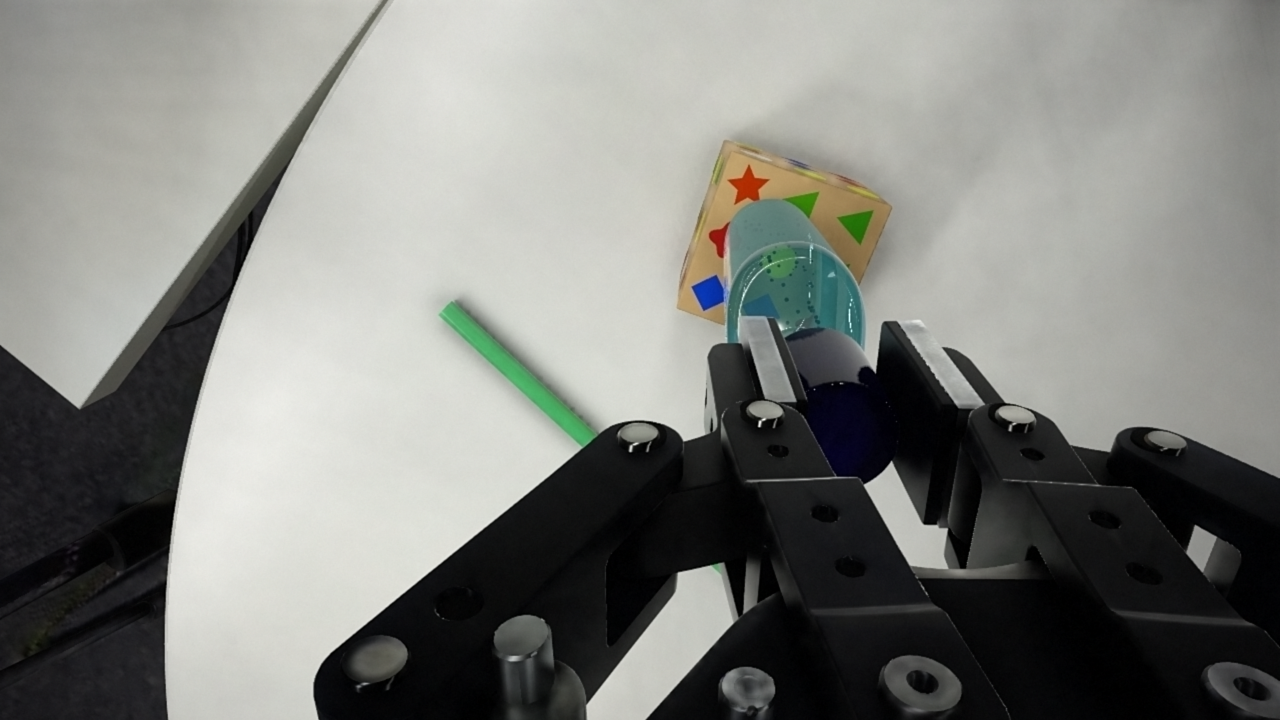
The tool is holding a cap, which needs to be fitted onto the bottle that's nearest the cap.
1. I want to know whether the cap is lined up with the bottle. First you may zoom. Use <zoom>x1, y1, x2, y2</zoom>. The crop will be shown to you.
<zoom>690, 270, 890, 470</zoom>
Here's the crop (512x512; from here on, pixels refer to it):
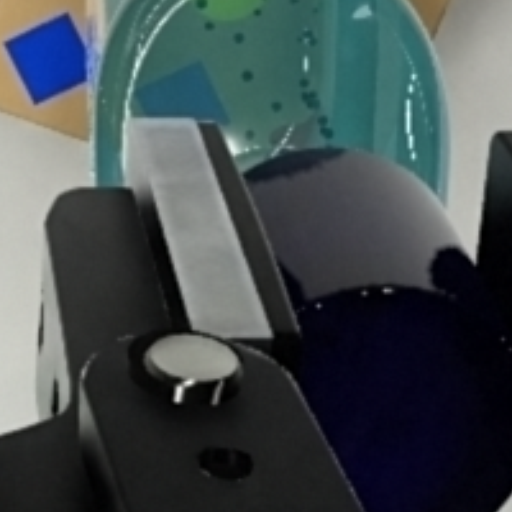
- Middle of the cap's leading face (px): (318, 272)
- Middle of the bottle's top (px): (282, 241)
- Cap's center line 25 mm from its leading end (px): (371, 425)
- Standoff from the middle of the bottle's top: 0.0094 m
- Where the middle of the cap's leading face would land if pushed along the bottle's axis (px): (306, 235)

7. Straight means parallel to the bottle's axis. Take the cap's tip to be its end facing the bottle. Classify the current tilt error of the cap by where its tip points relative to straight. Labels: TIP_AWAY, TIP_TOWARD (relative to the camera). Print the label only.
TIP_TOWARD

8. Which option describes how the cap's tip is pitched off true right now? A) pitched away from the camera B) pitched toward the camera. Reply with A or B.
B
